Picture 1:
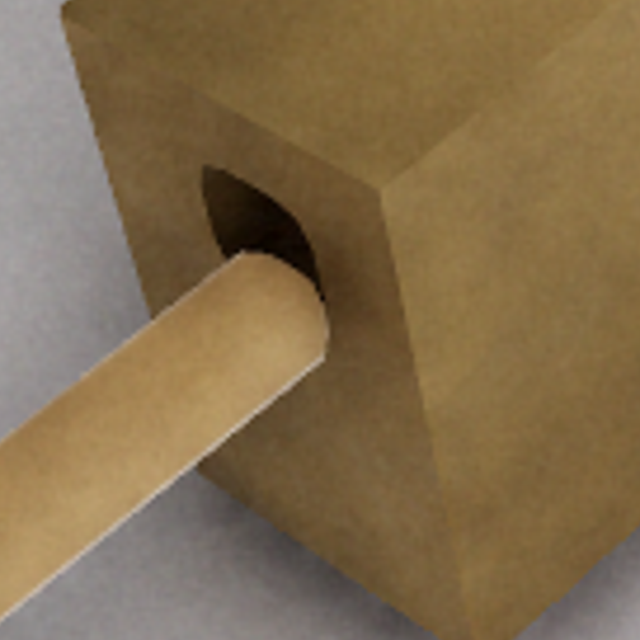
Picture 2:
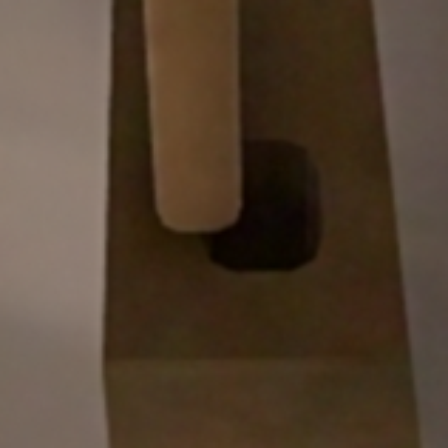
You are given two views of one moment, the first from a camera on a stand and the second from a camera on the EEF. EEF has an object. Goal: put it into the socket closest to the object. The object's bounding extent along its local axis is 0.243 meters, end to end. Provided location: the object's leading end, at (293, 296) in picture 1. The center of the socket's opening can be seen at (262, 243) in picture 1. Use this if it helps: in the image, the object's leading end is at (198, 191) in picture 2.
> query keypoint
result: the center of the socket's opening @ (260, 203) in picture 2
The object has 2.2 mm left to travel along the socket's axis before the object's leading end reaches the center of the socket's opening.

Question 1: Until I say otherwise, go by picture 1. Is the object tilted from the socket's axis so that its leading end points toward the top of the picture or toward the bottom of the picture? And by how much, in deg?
0°
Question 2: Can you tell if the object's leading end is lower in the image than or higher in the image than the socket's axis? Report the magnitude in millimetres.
lower, 4 mm
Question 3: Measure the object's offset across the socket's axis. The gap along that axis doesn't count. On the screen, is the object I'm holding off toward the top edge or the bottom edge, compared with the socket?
bottom
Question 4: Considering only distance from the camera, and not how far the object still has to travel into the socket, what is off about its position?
It is too close to the camera
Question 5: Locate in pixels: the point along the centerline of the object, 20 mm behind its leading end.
(46, 493)
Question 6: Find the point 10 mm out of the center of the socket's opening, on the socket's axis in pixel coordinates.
(144, 337)
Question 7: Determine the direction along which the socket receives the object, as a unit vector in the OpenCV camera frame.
[0.74, -0.59, 0.33]
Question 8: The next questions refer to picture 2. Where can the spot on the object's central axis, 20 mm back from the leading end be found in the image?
(192, 47)
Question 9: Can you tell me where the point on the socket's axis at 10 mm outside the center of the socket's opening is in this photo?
(259, 133)
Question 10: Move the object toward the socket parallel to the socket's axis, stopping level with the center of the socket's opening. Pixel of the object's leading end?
(199, 206)
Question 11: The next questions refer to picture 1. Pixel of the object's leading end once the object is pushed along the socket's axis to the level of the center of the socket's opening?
(318, 276)
